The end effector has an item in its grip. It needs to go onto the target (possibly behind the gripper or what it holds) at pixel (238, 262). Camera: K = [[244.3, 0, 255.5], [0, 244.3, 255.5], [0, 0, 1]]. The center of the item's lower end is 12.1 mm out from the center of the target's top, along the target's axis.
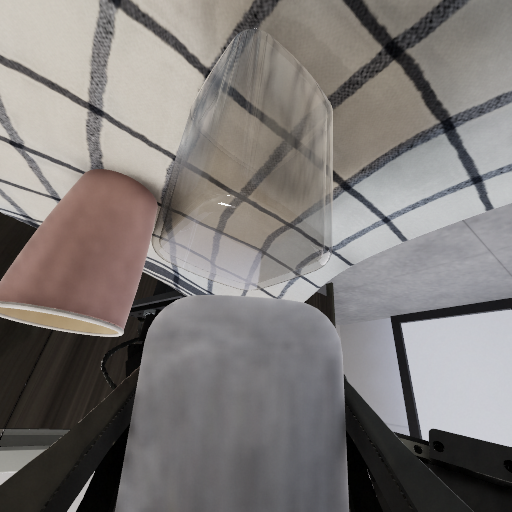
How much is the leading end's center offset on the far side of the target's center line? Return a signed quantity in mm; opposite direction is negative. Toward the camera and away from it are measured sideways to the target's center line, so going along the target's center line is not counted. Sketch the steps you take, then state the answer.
Leading end at x=247, y=298, target at x=238, y=262
Gap along the axis ≈ 12.1 mm
Pushed straight on, it lands at x=251, y=269
Its miss has a component of 5.6 px away from the camera
Scale that way ≈ 1.14 px/mm
Offset = 5.6 / 1.14 = 4.9 mm
Answer: 4.9

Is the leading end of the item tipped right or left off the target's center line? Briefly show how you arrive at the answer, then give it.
Leading end at x=247, y=298
50 mm back along its center line: x=237, y=452
If it were straight, that would be at x=226, y=473
The difference has a component of 10.8 px right
At about 3.32 px/mm, that's 10.8 / 3.32 = 3.3 mm
Its rear end leans asin(3.3 / 50) = 4° that way, so its leading end points left
Answer: Left

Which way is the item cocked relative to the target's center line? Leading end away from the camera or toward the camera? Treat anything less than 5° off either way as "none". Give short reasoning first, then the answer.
If it were straight, the item would be seen about 71° from end-on
It's seen about 88° from end-on
Its rear end leans 88 - 71 = 17° away from the camera, so its leading end points toward the camera
Answer: Toward

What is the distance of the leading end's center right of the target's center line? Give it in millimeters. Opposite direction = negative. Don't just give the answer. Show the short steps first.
Leading end at x=247, y=298, target at x=238, y=262
Gap along the axis ≈ 12.1 mm
Pushed straight on, it lands at x=251, y=269
Its miss has a component of 13.9 px right
Scale that way ≈ 2.59 px/mm
Offset = 13.9 / 2.59 = 5.4 mm
Answer: 5.4

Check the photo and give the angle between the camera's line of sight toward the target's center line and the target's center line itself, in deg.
63°

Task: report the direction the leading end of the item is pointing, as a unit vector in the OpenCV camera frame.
[0.06, -0.97, 0.21]

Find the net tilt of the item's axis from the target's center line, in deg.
16°

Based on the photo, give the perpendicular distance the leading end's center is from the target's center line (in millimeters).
7.3 mm
